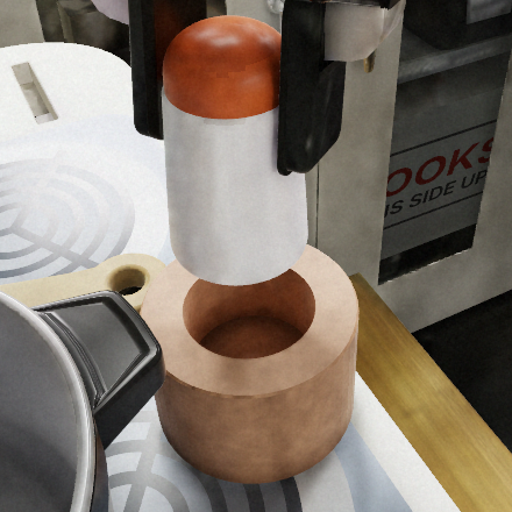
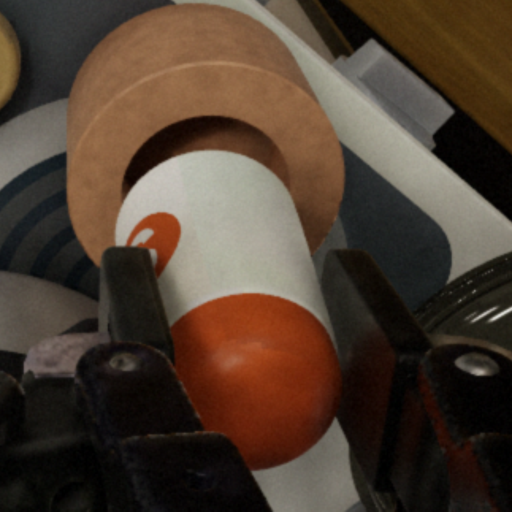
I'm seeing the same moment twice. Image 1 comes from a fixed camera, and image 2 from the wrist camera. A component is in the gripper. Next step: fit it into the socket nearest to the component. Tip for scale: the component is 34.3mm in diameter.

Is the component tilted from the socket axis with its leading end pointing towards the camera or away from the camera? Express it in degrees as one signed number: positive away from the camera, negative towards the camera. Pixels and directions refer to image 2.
+1

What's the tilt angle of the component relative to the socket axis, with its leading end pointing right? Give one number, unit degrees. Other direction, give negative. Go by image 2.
-1

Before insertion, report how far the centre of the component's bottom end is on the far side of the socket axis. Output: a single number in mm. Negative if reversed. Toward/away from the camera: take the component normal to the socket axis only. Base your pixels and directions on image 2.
-3.6

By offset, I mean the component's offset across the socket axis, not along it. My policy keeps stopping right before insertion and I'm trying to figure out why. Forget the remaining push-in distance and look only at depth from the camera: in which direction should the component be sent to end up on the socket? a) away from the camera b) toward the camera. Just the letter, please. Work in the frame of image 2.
a

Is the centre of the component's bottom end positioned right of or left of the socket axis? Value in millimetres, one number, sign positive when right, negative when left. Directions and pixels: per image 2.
-1.9

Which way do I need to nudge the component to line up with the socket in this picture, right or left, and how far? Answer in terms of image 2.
Right, 1.9 mm

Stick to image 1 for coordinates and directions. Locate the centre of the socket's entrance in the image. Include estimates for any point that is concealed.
(248, 305)

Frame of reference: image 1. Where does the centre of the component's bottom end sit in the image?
(239, 241)

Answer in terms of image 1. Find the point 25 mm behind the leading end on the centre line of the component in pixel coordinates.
(234, 160)

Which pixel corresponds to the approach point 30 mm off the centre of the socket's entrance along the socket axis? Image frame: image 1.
(242, 220)

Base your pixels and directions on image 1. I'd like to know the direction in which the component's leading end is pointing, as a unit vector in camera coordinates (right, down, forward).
[0.02, 0.78, 0.62]

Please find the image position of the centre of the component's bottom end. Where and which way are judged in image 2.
(204, 227)

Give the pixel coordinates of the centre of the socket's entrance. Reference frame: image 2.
(205, 193)

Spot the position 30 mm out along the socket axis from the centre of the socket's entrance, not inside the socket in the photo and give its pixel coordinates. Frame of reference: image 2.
(224, 268)

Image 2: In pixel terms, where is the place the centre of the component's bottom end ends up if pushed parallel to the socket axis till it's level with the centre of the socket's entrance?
(192, 180)

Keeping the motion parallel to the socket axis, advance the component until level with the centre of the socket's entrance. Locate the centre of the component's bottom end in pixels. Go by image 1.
(244, 295)
